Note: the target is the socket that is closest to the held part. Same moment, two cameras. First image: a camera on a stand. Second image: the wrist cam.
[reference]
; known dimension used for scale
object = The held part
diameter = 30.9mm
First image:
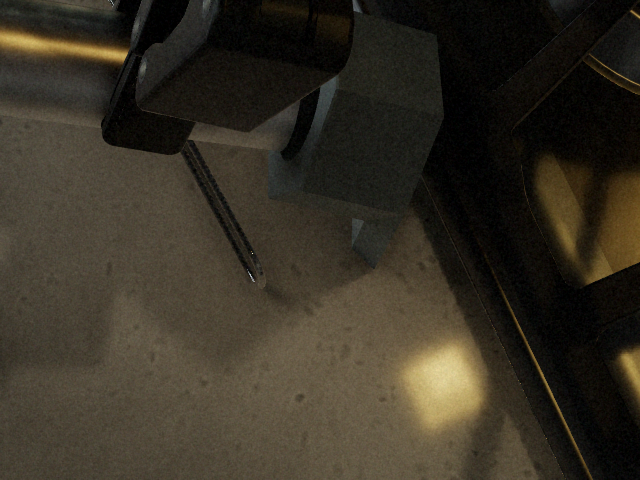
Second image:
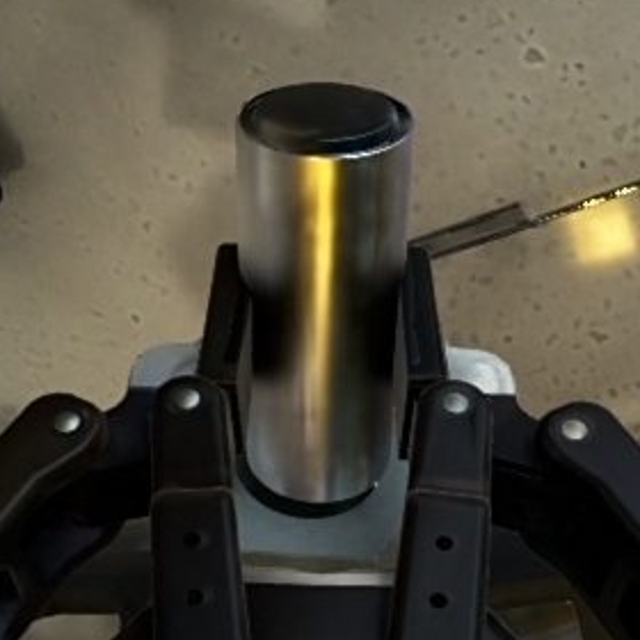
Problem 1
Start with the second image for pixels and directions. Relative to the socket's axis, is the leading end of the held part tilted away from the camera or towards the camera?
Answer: Towards

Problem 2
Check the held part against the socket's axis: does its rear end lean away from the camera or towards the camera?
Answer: Away

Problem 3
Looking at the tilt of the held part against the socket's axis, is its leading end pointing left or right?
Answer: Right

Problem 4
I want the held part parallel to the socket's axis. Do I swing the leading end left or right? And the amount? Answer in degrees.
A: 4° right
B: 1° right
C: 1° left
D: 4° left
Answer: D
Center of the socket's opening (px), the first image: [299, 105]
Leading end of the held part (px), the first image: [287, 95]
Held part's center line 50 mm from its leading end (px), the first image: [105, 69]
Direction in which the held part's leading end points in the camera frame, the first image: [0.95, 0.10, 0.28]
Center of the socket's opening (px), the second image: [307, 460]
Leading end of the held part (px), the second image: [318, 450]
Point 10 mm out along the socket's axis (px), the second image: [310, 430]
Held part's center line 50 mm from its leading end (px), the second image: [322, 257]
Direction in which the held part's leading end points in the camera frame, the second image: [-0.03, 0.88, 0.47]
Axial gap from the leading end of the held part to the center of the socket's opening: 0.4 cm
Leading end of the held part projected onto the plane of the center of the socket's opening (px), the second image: [317, 461]
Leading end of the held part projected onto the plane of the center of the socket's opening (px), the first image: [299, 99]
